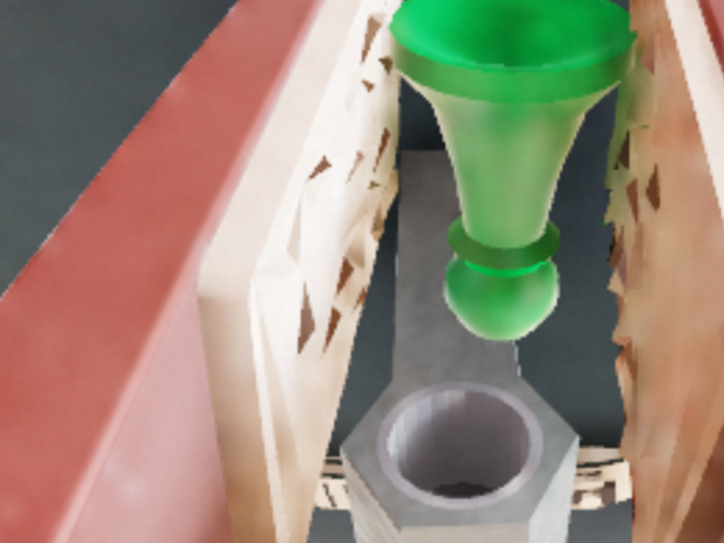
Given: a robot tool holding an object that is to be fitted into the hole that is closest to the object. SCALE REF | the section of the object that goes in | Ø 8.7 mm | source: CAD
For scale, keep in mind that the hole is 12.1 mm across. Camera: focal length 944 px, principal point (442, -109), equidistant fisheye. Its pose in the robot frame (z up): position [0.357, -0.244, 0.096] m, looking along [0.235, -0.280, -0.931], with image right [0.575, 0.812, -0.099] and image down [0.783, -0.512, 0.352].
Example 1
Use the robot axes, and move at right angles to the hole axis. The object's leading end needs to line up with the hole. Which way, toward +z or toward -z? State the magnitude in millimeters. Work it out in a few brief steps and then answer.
Move to the right ≈ -3.2 mm, along [0.56, 0.83, -0.07]
Move further from the camera ≈ -2.9 mm, along [-0.04, -0.06, -1.00]
z: -3.2 × -0.07 + -2.9 × -1.0 = 3.1 mm
Answer: +z, 3.1 mm

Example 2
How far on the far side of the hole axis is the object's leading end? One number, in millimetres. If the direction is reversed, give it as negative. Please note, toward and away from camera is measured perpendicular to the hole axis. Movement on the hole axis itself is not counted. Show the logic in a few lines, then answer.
Leading end at (499, 325), hole at (459, 442)
Gap along the axis ≈ 12.3 mm
Pushed straight in, it lands at (497, 416)
Its miss has a component of 25.7 px further from the camera
Scale that way ≈ 8.79 px/mm
Offset = 25.7 / 8.79 = 2.9 mm
Answer: 2.9

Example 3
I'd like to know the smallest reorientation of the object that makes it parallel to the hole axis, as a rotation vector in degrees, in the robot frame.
[4, 6, 1]

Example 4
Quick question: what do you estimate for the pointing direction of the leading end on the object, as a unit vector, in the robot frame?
[0.81, -0.57, 0.13]

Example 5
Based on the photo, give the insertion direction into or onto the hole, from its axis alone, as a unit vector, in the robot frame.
[0.83, -0.56, 0.00]

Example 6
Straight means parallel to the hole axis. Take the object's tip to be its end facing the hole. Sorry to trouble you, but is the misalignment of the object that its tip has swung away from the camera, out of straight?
No

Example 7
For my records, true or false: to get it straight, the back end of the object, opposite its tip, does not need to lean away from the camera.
True

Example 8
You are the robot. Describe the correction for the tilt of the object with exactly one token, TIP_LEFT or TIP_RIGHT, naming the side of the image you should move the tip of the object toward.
TIP_RIGHT

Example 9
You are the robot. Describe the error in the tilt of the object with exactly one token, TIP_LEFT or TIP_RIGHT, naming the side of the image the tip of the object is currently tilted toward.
TIP_LEFT

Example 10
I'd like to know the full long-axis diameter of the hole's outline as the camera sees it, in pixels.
142 px

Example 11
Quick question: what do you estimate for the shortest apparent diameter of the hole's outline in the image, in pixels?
108 px

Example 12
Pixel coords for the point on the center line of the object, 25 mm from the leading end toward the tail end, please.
(512, 39)

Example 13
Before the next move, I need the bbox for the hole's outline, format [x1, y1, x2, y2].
[389, 390, 531, 498]

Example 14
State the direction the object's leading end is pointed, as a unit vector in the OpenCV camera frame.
[-0.01, 0.97, 0.23]

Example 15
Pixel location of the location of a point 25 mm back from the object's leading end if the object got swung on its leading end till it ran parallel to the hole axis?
(502, 60)

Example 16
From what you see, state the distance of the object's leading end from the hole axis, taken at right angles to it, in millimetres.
4.4 mm
